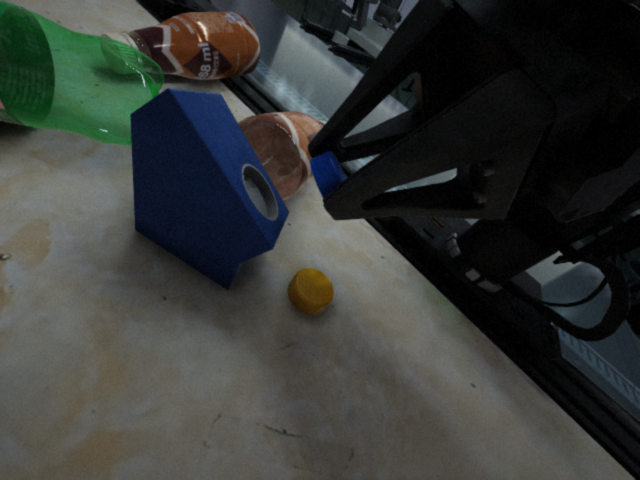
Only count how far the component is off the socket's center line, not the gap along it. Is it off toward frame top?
No

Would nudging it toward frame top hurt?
No
